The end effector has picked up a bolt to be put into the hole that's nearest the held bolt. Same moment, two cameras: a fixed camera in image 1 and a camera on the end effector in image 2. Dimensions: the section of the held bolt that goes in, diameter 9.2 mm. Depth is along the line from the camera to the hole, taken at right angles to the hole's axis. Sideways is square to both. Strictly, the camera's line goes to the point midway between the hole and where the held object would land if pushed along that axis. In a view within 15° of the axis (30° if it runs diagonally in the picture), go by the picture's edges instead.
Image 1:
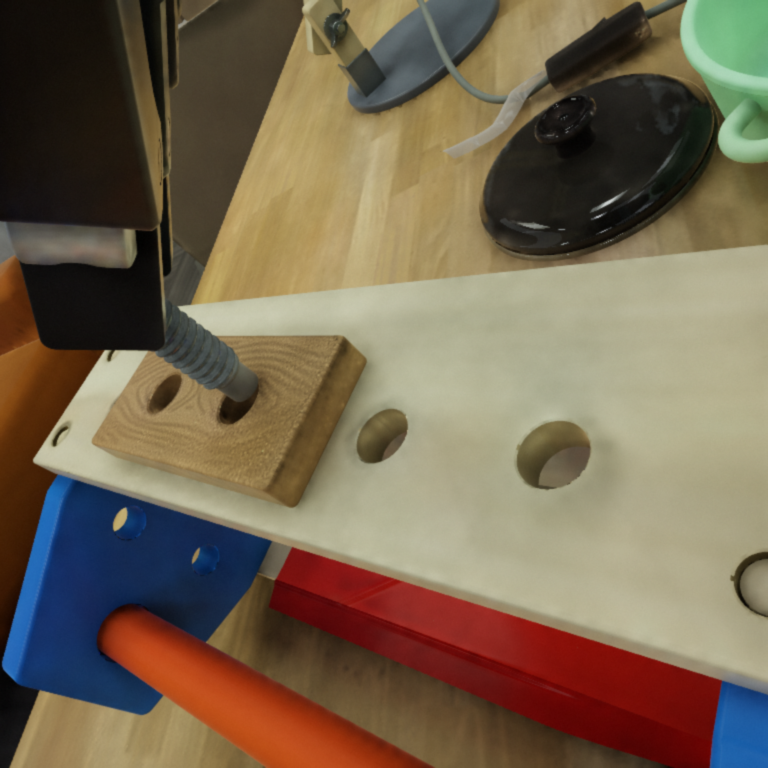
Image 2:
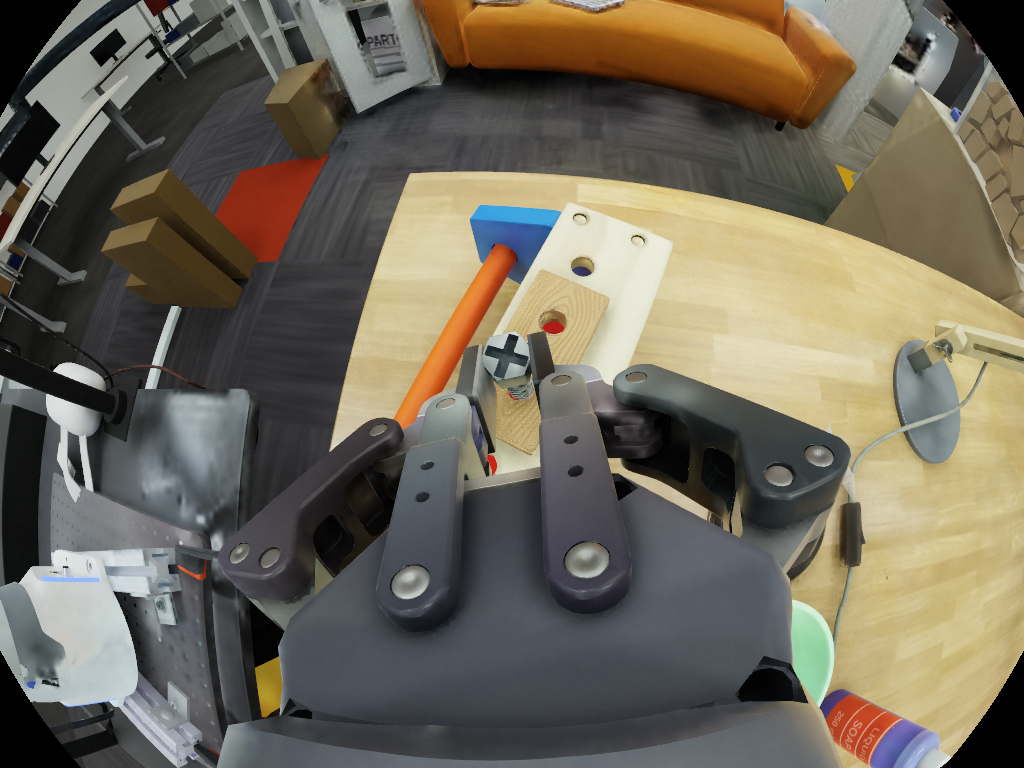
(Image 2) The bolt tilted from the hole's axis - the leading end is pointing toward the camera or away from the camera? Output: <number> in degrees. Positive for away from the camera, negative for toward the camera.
1.2
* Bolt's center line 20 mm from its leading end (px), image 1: (186, 345)
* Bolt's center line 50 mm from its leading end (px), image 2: (507, 357)
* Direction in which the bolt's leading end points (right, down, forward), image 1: [0.53, 0.49, 0.69]
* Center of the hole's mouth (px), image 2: (519, 385)
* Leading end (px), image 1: (246, 388)
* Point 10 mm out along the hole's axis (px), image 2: (518, 379)
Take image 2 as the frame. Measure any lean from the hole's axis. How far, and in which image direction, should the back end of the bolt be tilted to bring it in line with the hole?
4.2° to the right
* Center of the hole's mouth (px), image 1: (237, 400)
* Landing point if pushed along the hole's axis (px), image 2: (523, 392)
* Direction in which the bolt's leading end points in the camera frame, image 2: [0.14, 0.25, 0.96]
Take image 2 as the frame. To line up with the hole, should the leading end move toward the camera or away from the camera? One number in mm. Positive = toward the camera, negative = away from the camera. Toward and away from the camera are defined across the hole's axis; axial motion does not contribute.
-4
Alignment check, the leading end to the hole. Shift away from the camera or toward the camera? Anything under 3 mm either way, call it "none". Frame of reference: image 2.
Away
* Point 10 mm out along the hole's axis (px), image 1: (207, 379)
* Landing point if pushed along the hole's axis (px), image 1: (248, 389)
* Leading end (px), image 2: (523, 392)
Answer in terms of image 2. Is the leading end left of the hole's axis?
No
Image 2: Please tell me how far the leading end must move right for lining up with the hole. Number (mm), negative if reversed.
-1
